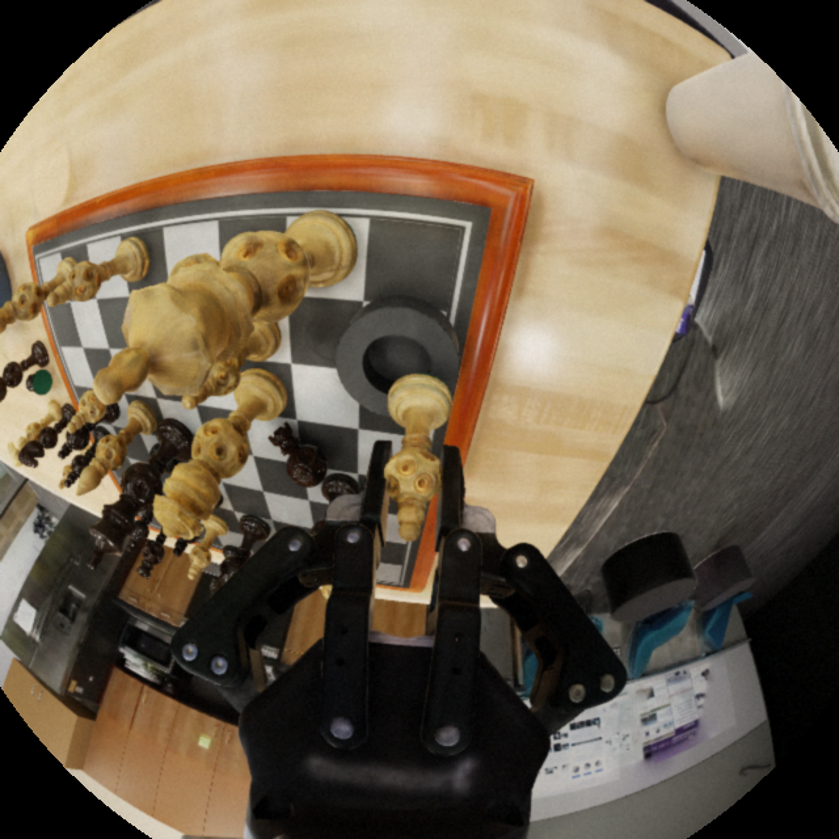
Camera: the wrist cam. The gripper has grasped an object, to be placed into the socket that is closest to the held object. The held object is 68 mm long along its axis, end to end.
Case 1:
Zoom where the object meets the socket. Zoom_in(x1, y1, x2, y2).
zoom_in(270, 220, 570, 520)
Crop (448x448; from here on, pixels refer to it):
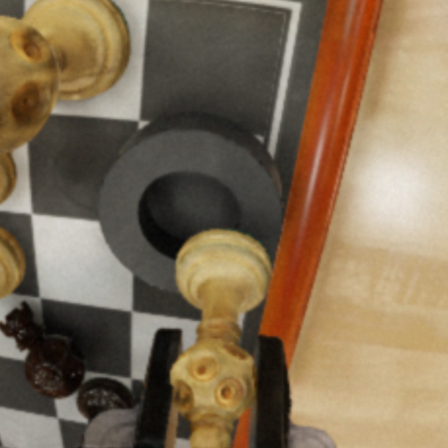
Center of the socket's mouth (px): (188, 219)
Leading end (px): (223, 264)
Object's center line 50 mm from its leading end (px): (212, 407)
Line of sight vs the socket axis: 29 degrees
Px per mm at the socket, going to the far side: 2.8
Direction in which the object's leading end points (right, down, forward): [0.05, -0.72, 0.70]
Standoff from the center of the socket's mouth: 10 mm
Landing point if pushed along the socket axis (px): (225, 248)

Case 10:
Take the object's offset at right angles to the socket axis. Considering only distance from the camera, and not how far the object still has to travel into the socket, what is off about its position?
It is too far from the camera

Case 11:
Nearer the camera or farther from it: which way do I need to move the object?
Nearer the camera.

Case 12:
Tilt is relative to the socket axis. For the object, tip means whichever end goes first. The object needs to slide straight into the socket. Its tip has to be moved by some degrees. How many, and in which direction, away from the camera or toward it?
9 degrees, away from the camera.
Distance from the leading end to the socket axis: 15 mm
